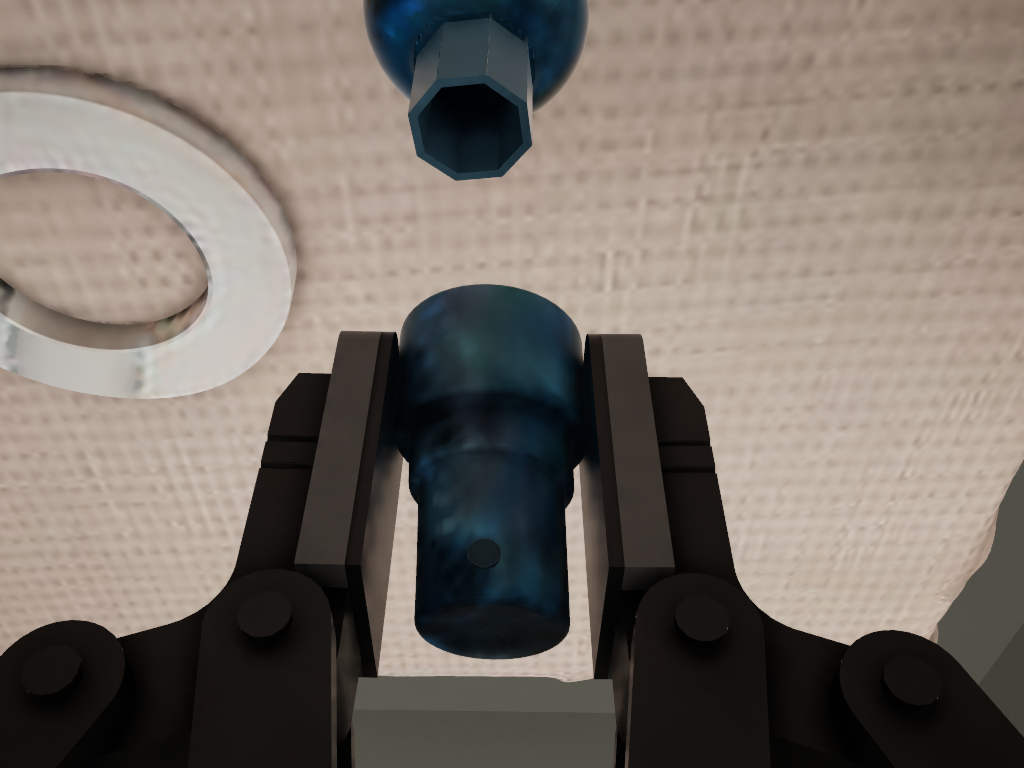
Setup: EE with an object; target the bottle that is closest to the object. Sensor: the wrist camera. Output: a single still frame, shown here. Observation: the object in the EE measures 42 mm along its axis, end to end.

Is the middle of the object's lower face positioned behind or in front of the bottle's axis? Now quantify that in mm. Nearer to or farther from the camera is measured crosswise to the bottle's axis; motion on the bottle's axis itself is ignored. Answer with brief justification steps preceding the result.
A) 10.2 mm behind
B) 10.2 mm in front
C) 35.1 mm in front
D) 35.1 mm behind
Leading end at (491, 341), bottle at (470, 131)
Gap along the axis ≈ 34.0 mm
Pushed straight on, it lands at (495, 188)
Its miss has a component of 55.4 px away from the viewer
Scale that way ≈ 5.45 px/mm
Offset = 55.4 / 5.45 = 10.2 mm
=> A
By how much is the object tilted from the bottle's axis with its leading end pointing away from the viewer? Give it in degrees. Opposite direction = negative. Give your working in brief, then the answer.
Leading end at (491, 341)
30 mm back along its center line: (485, 537)
If it were straight, that would be at (486, 525)
The difference has a component of 13.0 px away from the viewer
At about 4.94 px/mm, that's 13.0 / 4.94 = 2.6 mm
Its back end leans asin(2.6 / 30) = 5° that way, so its leading end points toward the viewer
=> -5
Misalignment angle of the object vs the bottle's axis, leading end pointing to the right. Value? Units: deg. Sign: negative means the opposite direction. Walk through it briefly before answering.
Leading end at (491, 341)
30 mm back along its center line: (485, 537)
If it were straight, that would be at (486, 525)
The difference has a component of 0.1 px to the right
At about 8.59 px/mm, that's 0.1 / 8.59 = 0.0 mm
Its back end leans asin(0.0 / 30) = 0° that way
=> 0
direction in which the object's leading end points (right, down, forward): [0.01, -0.79, 0.61]
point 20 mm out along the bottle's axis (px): (465, 214)
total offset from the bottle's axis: 11.0 mm
